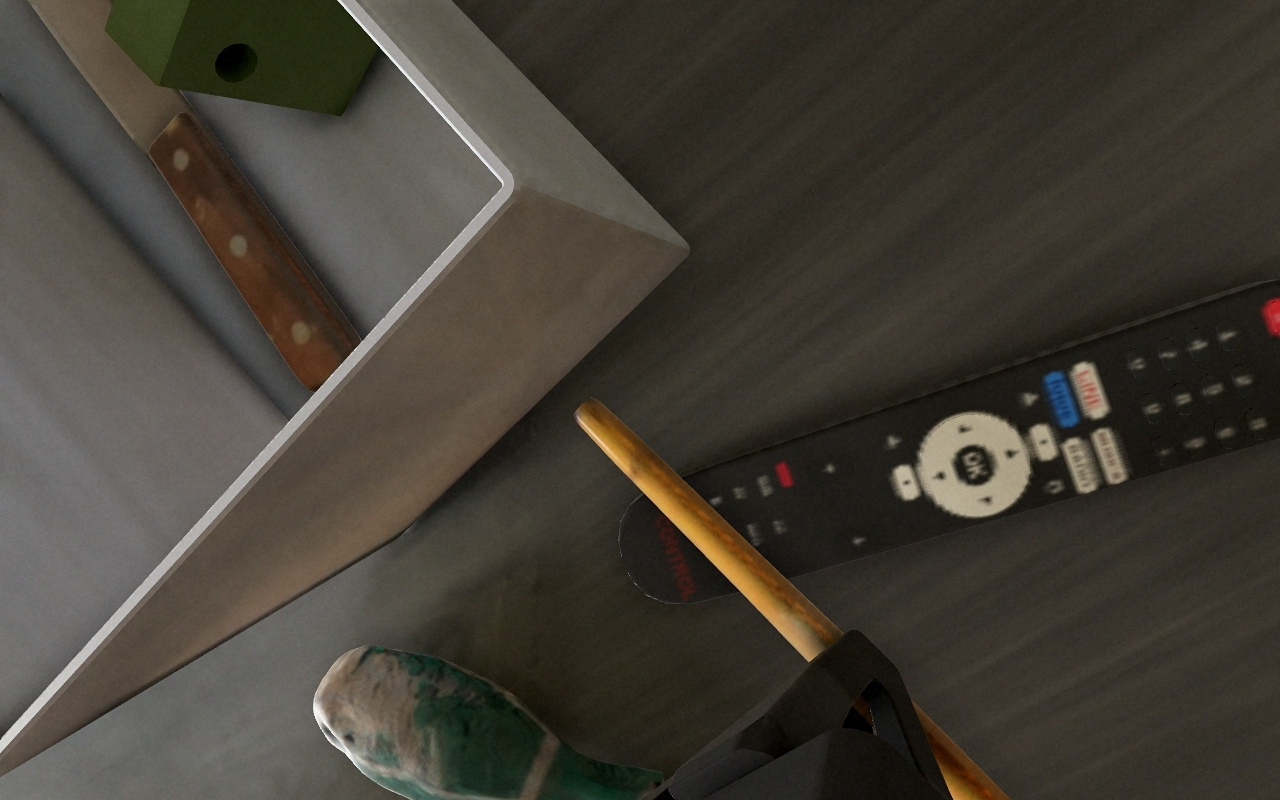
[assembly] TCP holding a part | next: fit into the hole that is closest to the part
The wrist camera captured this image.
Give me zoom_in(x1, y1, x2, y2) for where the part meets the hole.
zoom_in(70, 0, 800, 730)
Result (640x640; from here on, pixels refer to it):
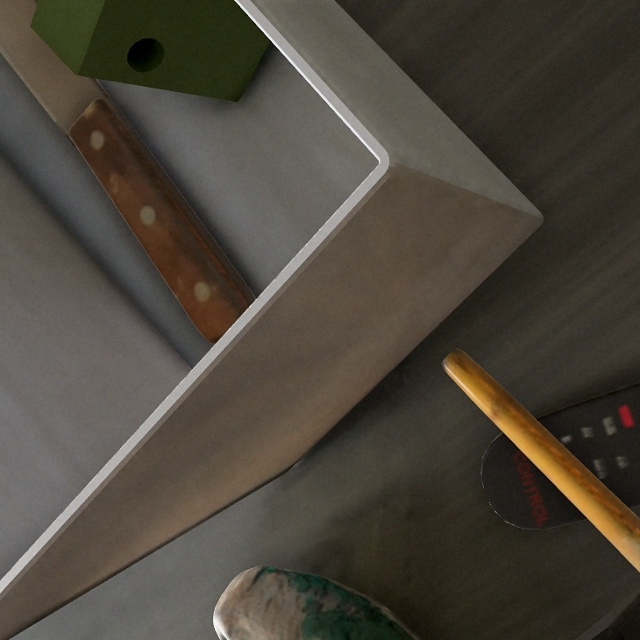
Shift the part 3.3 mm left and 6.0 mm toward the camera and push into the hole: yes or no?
Yes. It's already straight, so go ahead.
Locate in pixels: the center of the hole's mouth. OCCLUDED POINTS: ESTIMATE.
(146, 55)
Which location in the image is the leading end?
(449, 355)
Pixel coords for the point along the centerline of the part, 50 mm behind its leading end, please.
(577, 483)
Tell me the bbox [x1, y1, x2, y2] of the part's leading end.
[439, 346, 458, 365]
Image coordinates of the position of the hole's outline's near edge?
(134, 43)
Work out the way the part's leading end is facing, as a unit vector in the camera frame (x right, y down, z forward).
[-0.71, -0.70, 0.07]
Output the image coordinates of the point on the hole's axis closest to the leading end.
(438, 362)
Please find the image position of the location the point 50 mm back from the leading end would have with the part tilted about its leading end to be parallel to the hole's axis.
(574, 487)
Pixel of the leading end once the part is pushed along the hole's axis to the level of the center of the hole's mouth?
(166, 60)
